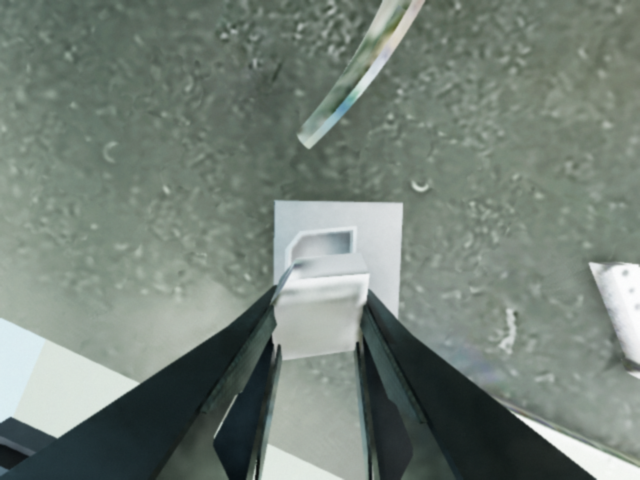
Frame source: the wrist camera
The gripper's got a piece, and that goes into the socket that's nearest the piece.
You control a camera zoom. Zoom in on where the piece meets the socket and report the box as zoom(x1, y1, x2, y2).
zoom(240, 170, 440, 370)
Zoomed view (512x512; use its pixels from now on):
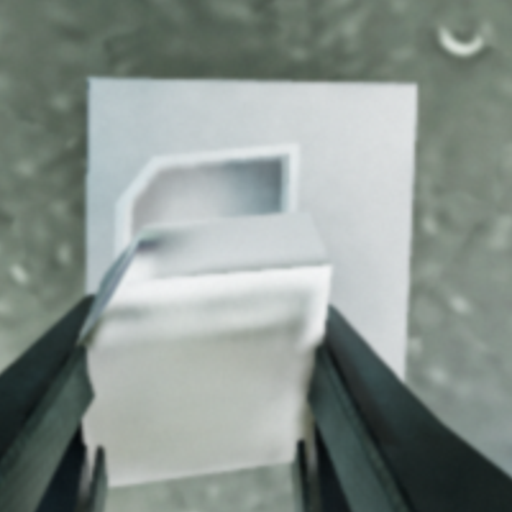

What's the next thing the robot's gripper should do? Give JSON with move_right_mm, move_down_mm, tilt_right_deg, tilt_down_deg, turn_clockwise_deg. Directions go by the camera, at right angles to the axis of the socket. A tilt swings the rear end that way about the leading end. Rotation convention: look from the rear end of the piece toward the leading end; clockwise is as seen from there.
{"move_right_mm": 0.2, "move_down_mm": -5.7, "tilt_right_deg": 1, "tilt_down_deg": -12, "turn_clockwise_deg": 0}

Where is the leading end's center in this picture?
[201, 321]

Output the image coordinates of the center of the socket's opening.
[204, 250]

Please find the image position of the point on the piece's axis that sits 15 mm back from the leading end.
[199, 375]

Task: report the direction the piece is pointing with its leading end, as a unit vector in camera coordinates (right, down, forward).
[0.02, -0.29, 0.96]

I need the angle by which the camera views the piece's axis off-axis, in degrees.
30

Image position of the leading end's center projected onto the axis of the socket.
[202, 287]

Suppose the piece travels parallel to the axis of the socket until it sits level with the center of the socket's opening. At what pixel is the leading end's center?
[203, 276]
